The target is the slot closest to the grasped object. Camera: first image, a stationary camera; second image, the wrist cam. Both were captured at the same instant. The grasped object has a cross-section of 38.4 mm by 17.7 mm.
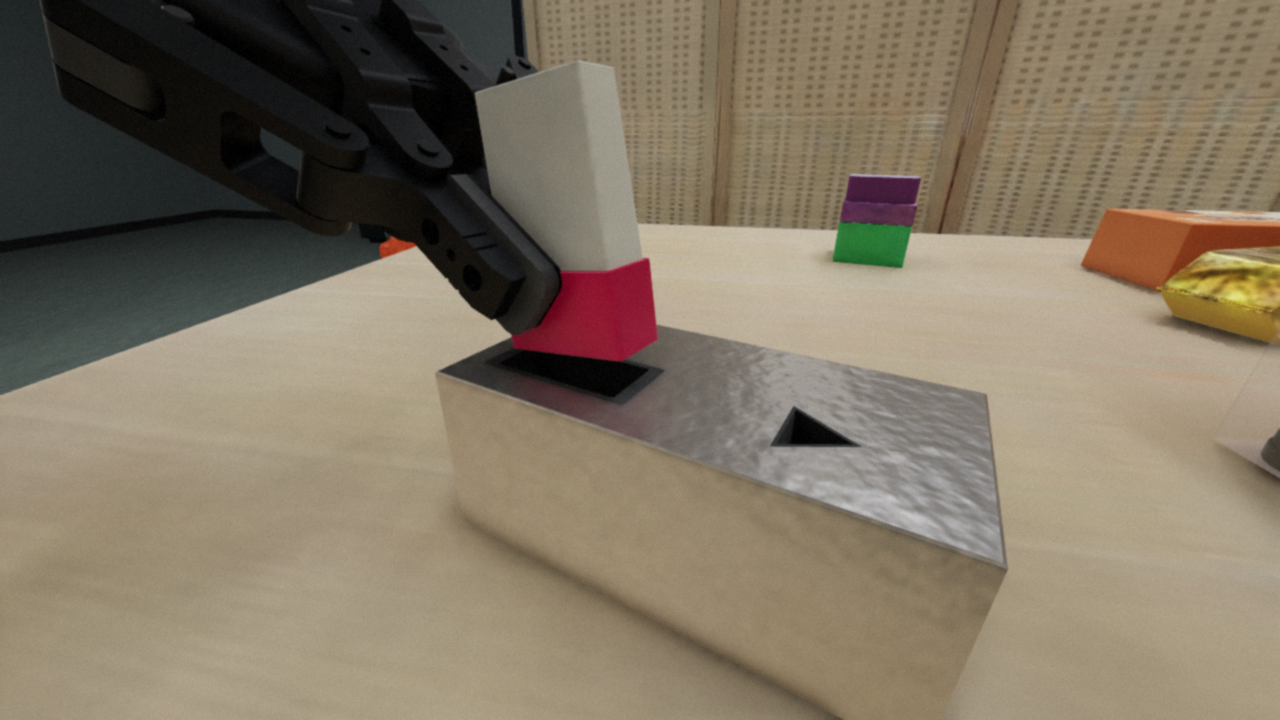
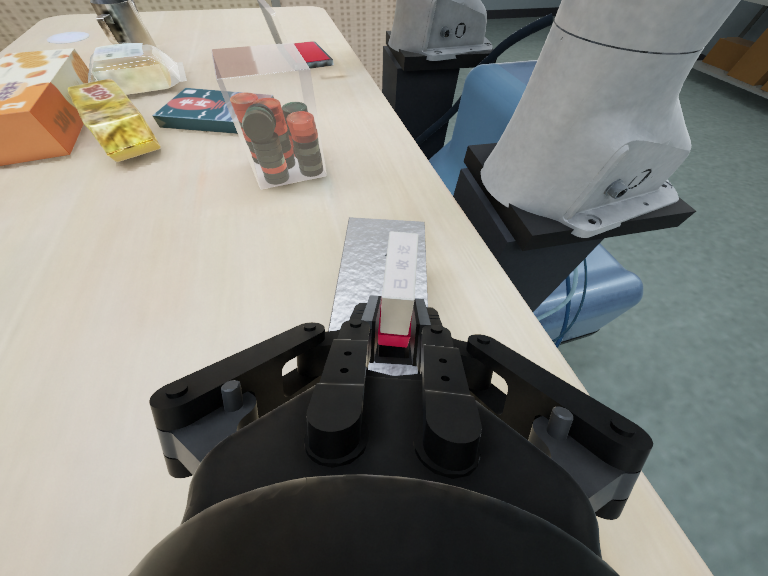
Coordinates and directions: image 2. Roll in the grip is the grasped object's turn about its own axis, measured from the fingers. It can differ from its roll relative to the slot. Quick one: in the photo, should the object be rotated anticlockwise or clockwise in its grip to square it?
It should be rotated anticlockwise in its grip.
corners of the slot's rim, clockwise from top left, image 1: (498, 363), (541, 341), (650, 369), (613, 398)
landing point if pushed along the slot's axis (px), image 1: (585, 369)
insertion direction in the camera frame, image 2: [-0.03, 0.56, 0.83]
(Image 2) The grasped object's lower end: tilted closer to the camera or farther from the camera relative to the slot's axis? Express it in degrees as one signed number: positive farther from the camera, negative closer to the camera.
+8
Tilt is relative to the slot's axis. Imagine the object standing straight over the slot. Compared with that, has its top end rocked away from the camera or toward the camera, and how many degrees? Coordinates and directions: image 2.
Toward the camera, 8 degrees.
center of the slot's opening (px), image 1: (573, 366)
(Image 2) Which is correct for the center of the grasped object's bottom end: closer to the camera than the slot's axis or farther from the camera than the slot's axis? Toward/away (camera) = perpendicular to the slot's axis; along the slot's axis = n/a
farther
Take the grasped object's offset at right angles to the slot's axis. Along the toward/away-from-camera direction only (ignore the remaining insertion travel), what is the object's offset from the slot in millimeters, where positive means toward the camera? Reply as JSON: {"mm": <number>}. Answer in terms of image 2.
{"mm": -4.1}
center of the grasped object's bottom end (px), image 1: (583, 344)
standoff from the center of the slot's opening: 7.7 mm
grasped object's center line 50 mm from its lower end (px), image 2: (399, 279)
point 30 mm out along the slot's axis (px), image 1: (567, 263)
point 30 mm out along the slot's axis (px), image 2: (397, 303)
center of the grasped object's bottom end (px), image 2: (395, 316)
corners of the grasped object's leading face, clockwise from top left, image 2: (384, 288), (411, 290), (407, 347), (377, 344)
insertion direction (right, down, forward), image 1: [0.00, 0.91, 0.42]
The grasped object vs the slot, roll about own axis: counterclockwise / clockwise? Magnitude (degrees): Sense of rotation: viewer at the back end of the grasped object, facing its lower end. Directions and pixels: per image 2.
clockwise, 3°
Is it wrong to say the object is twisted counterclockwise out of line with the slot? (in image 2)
Yes
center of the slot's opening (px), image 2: (394, 327)
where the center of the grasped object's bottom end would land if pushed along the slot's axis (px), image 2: (394, 322)
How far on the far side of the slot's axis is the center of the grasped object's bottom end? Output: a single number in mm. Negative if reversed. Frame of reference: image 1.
-2.4
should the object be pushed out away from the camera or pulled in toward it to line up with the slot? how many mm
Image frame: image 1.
pushed out away from the camera, 2.4 mm
